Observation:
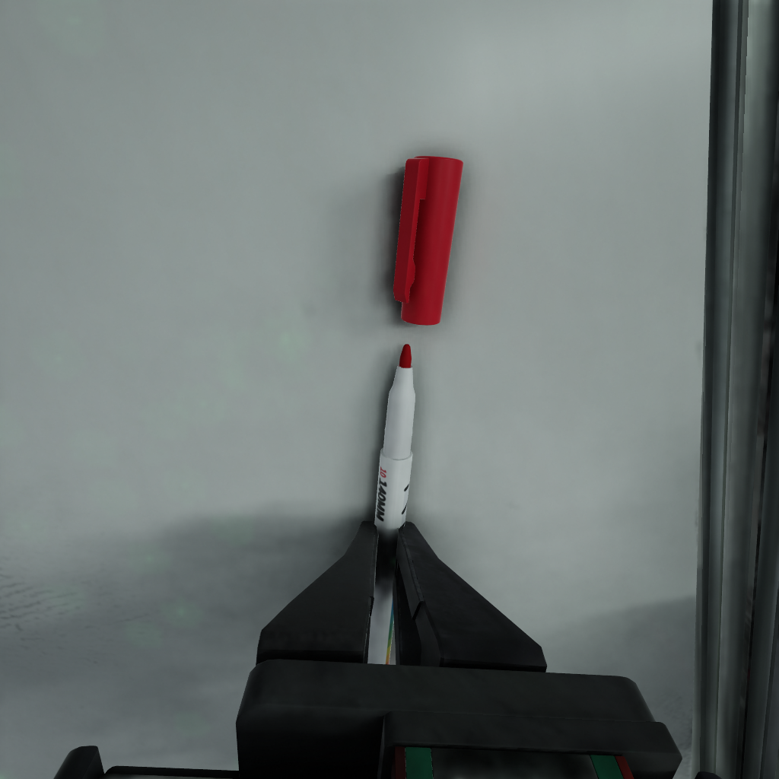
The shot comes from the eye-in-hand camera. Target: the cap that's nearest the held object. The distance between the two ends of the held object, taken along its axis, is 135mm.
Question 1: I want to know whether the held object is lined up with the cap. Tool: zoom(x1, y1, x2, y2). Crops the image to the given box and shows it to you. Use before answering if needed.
zoom(310, 270, 480, 440)
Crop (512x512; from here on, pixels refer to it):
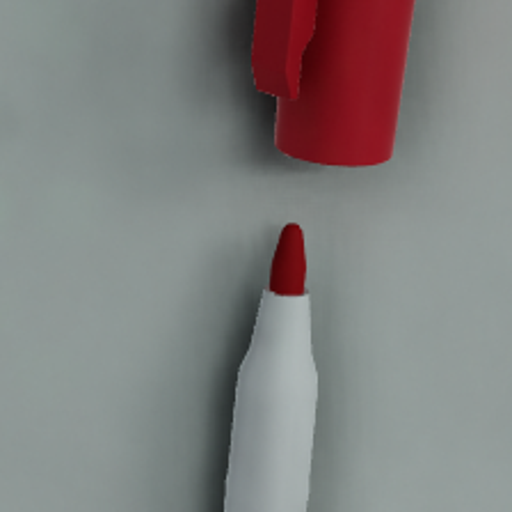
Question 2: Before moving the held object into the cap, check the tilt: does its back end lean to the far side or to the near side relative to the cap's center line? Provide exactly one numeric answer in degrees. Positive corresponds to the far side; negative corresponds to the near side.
-1
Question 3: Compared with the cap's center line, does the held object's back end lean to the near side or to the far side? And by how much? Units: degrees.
1° to the near side
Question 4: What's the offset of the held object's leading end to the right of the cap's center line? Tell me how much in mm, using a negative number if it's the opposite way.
-3
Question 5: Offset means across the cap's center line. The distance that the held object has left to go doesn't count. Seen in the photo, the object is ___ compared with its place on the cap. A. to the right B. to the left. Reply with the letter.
B
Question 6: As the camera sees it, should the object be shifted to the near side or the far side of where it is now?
the near side
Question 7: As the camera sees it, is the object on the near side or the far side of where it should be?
the far side
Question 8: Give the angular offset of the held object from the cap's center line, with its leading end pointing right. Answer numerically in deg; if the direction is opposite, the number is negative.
0
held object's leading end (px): (292, 223)
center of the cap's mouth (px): (333, 151)
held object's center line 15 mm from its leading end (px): (278, 370)
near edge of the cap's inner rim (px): (332, 164)
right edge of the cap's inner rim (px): (384, 156)
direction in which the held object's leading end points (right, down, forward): [0.08, -0.93, -0.37]
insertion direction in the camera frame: [0.08, -0.92, -0.39]
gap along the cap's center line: 8 mm
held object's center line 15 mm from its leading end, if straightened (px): (278, 369)
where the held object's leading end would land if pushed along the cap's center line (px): (300, 144)
